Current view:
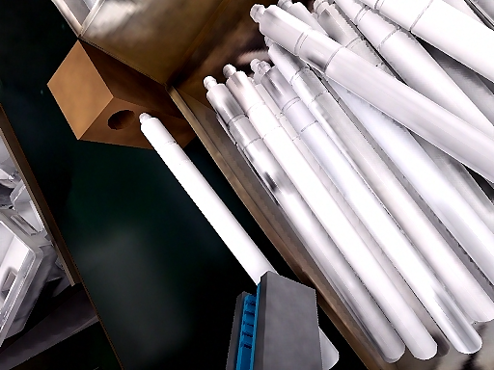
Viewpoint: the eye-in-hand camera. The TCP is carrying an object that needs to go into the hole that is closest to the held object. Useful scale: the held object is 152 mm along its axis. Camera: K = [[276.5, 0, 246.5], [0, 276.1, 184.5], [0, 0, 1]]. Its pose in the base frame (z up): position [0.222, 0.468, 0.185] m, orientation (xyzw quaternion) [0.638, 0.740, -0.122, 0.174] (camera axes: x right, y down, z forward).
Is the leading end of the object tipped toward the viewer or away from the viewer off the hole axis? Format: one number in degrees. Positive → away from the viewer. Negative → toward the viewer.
9
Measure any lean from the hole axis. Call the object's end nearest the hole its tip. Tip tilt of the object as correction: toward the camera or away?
As correction, the tip should be tilted 9° toward the camera.
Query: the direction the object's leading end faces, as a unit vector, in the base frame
[-0.60, -0.80, -0.09]
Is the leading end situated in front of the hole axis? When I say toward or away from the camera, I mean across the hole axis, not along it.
No
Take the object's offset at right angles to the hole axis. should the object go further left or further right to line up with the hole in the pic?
further left
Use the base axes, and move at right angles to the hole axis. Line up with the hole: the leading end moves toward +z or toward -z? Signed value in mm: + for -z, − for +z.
-9
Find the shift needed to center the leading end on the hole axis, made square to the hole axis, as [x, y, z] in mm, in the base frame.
[5.2, -5.1, 9.2]
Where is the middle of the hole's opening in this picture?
[122, 120]
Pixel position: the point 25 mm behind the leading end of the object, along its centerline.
[165, 145]
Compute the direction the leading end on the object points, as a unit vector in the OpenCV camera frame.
[-0.61, -0.72, 0.34]
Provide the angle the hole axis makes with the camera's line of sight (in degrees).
54
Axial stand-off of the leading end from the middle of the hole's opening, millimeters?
2 mm
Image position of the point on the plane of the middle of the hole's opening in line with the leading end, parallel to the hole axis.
[142, 114]
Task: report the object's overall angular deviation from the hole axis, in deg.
9
